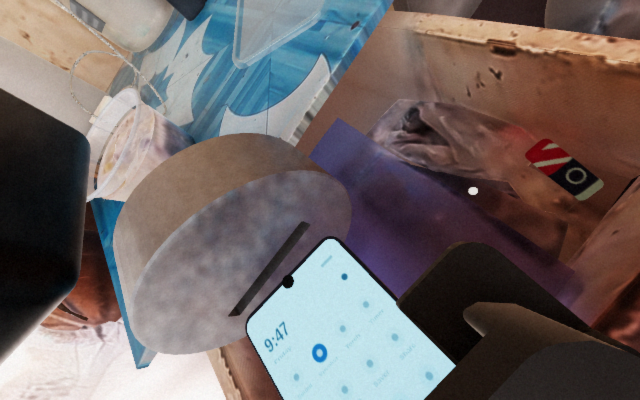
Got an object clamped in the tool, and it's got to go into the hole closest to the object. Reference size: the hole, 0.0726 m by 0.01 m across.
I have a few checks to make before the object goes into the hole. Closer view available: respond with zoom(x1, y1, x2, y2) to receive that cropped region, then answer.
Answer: zoom(150, 100, 450, 400)
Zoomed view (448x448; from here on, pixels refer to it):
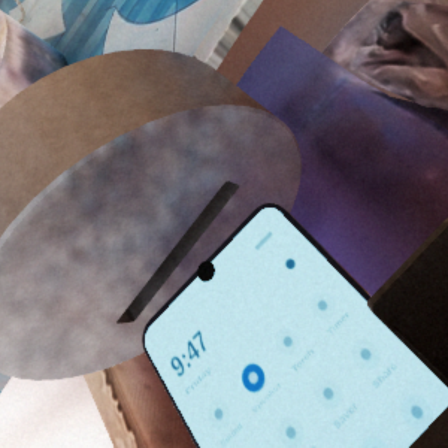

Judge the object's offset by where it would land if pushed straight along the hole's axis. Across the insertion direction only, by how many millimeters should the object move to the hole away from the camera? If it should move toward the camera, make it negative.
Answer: +2.2 mm

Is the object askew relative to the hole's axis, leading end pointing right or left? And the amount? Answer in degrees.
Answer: 0.1 degrees right

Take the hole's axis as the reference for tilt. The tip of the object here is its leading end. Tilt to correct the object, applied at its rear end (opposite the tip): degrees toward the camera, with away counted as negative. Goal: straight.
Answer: 4.2°

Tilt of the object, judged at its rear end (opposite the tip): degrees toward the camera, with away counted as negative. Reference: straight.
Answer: -4.2°

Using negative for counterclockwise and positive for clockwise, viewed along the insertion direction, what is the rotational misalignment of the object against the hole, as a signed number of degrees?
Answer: +8.0°

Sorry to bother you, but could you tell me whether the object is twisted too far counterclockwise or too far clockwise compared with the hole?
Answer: Clockwise
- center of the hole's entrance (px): (177, 254)
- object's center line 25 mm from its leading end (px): (247, 319)
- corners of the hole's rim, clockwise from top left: (226, 180), (240, 185), (133, 321), (114, 324)
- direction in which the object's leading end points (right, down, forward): [-0.62, -0.59, 0.51]
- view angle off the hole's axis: 59.4 degrees

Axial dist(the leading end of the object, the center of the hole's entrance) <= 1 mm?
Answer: no
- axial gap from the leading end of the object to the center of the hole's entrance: 12.3 mm
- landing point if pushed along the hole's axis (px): (189, 242)
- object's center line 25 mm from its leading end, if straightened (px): (246, 318)
